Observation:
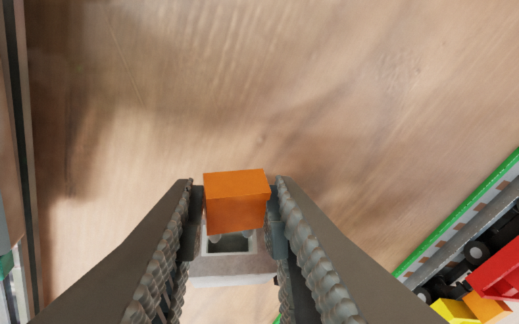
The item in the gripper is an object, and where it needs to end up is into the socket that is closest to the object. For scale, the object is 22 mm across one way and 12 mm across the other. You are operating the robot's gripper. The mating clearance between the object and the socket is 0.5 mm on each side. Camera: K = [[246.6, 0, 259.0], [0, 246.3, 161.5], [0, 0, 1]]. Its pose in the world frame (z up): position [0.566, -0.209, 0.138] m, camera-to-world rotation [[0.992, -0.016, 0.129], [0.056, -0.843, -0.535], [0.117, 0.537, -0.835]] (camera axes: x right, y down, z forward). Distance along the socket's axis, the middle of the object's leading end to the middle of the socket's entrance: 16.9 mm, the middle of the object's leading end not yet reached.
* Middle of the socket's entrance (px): (229, 239)
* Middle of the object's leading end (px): (231, 237)
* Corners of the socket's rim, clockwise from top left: (207, 227), (251, 226), (252, 251), (206, 253)
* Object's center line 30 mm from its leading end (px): (235, 193)
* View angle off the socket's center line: 15°
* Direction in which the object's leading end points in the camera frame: [-0.13, 0.73, 0.67]
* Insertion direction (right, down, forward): [-0.14, 0.53, 0.83]
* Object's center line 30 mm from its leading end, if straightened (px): (234, 212)
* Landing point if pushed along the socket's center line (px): (229, 246)
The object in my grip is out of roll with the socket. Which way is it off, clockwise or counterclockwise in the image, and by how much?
Counterclockwise, by 8°.
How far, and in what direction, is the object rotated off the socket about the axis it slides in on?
8 degrees counterclockwise
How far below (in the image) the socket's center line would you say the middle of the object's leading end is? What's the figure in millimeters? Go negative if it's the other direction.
4
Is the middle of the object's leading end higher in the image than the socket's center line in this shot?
No
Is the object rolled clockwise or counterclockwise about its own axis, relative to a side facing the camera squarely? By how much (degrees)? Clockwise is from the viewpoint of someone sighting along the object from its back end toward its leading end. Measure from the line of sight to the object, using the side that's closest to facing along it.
Counterclockwise, 15°
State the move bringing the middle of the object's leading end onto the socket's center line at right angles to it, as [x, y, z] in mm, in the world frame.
[0.1, 1.6, -3.4]
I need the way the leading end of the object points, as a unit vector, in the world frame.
[-0.06, -0.98, -0.18]
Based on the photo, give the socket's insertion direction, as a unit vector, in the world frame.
[-0.04, -0.90, -0.43]
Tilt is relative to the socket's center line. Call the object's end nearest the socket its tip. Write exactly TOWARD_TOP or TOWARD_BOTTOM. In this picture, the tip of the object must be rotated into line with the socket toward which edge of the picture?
TOWARD_TOP
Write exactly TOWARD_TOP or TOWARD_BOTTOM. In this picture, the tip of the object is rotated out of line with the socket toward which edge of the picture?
TOWARD_BOTTOM
